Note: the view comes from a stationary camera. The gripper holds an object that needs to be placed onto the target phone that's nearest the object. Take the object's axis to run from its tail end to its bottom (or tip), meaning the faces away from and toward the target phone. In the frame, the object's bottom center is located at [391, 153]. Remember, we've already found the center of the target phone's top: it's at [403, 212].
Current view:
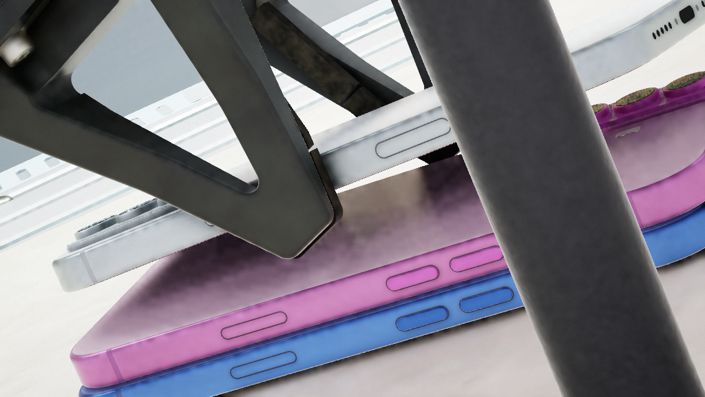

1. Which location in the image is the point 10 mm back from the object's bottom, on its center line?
[372, 110]
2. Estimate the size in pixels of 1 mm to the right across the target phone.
4.7
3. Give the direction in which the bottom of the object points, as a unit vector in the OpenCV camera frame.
[0.40, 0.91, 0.08]
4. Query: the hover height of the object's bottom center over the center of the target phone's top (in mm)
11.7 mm
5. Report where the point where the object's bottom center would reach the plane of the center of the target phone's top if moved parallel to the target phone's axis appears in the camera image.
[412, 202]
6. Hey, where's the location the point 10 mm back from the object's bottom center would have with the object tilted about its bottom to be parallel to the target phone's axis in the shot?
[373, 111]
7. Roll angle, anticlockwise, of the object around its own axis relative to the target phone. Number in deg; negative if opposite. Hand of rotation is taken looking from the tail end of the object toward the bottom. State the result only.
-6
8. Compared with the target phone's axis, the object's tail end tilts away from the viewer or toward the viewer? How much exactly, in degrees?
away, 8°
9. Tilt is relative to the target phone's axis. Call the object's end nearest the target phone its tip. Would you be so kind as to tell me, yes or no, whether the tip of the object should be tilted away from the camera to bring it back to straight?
Yes
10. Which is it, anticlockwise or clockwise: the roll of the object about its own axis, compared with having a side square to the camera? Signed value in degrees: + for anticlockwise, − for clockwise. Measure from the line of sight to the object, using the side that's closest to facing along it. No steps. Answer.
-28
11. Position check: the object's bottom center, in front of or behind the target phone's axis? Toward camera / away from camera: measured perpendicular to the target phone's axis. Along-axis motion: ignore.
behind
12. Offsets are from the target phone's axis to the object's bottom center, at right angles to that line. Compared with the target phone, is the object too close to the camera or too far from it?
Too far
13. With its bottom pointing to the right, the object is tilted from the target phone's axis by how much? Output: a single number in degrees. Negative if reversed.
1
